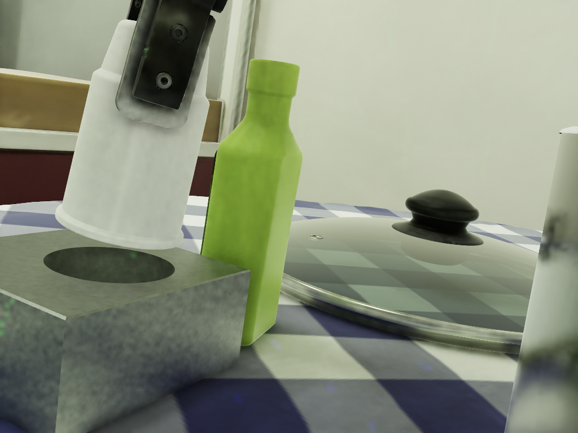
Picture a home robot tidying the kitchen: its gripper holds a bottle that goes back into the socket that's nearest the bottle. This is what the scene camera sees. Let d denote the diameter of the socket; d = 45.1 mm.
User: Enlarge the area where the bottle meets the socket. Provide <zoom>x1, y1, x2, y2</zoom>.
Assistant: <zoom>0, 100, 230, 330</zoom>
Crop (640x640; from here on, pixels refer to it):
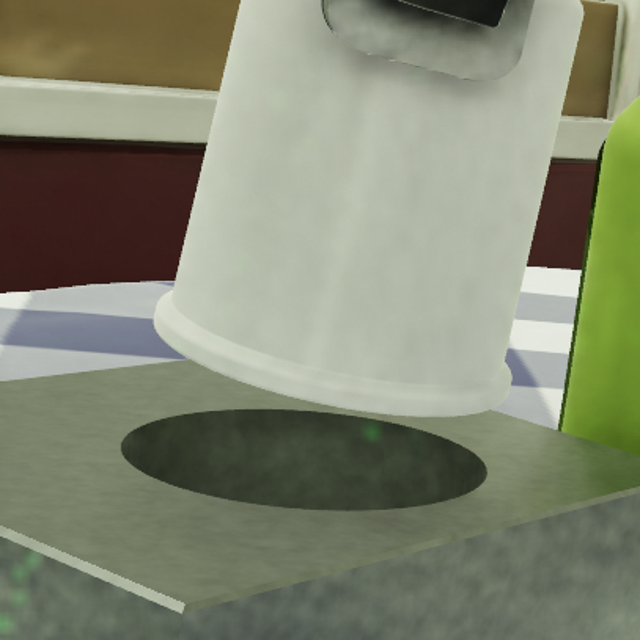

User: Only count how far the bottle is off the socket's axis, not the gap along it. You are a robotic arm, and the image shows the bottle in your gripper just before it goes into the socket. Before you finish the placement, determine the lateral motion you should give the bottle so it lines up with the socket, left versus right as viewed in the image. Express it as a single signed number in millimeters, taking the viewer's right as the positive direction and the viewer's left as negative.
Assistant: -2.0 mm

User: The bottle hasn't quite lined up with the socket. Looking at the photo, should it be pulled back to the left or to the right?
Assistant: It should be pulled back to the left.

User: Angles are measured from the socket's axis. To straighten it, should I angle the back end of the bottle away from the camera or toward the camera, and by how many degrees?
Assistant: Away from the camera, 3 degrees

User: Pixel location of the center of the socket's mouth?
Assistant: (308, 455)

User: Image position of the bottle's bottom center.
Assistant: (335, 356)

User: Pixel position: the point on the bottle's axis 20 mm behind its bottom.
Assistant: (370, 204)

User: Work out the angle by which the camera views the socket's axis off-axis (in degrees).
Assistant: 74°

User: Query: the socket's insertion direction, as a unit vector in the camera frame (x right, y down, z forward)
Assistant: [-0.14, 0.97, 0.18]

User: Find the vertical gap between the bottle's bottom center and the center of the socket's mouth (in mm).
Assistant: 13.4 mm

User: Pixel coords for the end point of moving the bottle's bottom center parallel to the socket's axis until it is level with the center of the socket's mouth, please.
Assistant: (324, 457)
